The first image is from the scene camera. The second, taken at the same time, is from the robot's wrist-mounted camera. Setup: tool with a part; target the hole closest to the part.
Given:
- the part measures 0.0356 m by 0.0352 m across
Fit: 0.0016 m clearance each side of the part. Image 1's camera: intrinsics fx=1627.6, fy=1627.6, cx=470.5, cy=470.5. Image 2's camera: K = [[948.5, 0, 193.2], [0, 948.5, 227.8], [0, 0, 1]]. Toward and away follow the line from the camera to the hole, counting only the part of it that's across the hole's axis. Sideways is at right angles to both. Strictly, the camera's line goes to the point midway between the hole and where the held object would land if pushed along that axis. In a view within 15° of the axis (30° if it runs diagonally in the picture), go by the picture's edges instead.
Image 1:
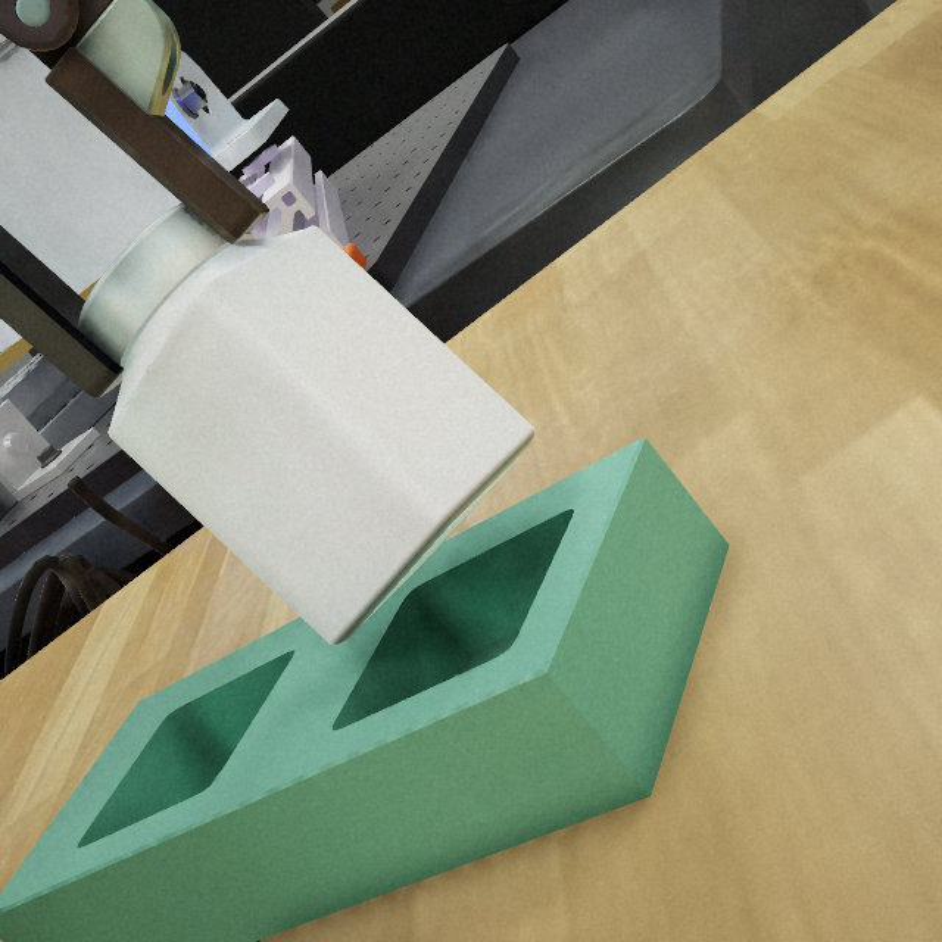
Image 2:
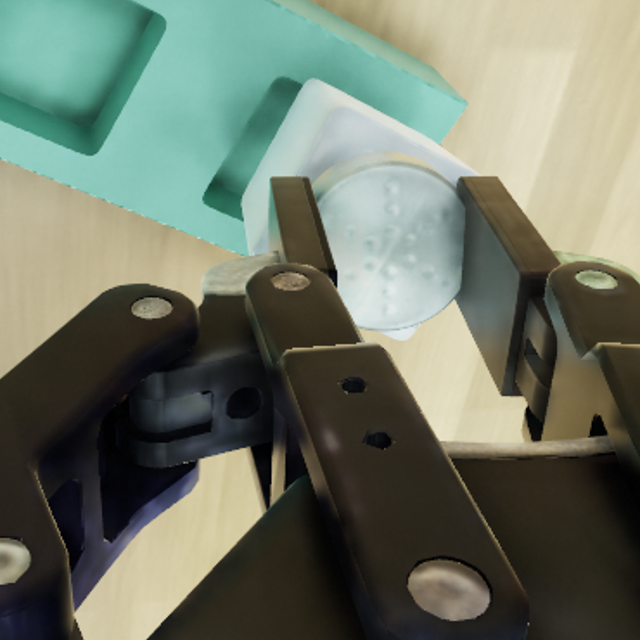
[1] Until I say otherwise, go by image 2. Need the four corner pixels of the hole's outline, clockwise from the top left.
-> (277, 72), (407, 136), (324, 255), (197, 202)
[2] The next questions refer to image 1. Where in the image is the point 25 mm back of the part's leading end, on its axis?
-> (326, 434)
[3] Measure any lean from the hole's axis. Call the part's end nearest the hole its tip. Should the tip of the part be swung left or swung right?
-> It should be swung left.
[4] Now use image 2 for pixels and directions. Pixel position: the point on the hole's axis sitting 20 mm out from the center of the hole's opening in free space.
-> (324, 209)
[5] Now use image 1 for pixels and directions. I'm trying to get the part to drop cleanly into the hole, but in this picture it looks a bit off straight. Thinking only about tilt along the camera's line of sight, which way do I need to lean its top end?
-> Toward the camera
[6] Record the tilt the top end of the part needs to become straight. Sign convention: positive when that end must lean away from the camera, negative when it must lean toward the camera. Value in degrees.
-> -18°
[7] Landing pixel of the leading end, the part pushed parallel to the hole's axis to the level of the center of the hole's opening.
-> (480, 588)
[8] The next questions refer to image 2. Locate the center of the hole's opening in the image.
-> (302, 169)
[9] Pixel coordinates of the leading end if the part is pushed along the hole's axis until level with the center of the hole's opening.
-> (325, 154)
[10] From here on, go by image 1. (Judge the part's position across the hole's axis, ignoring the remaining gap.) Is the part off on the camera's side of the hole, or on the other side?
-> the other side
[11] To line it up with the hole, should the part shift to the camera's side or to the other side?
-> the camera's side
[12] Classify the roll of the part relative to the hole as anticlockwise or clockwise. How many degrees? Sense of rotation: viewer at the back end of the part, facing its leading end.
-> Anticlockwise, 1°
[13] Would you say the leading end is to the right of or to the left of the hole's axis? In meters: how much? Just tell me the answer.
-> Right, 0.006 m
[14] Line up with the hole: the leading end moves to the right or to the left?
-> Left
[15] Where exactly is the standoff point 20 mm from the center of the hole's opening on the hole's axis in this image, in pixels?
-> (375, 525)
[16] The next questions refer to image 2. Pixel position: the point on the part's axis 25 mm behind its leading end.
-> (353, 197)
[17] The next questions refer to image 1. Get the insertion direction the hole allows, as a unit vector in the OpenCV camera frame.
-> [0.61, 0.74, 0.27]
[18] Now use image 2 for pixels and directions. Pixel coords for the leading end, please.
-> (337, 174)
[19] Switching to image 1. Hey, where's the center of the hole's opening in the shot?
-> (454, 617)
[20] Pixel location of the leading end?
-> (440, 540)
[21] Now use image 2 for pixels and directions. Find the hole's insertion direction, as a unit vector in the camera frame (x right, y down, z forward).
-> [-0.15, -0.52, 0.84]
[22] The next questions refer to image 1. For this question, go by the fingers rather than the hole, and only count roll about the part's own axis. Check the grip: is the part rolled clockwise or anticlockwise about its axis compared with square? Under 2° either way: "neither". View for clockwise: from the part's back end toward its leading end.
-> Clockwise
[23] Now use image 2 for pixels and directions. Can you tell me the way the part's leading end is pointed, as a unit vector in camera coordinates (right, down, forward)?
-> [0.01, -0.25, 0.97]
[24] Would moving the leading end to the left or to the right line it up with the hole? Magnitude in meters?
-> Left, 0.007 m
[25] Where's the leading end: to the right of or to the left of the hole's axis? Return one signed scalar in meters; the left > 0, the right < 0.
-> -0.007
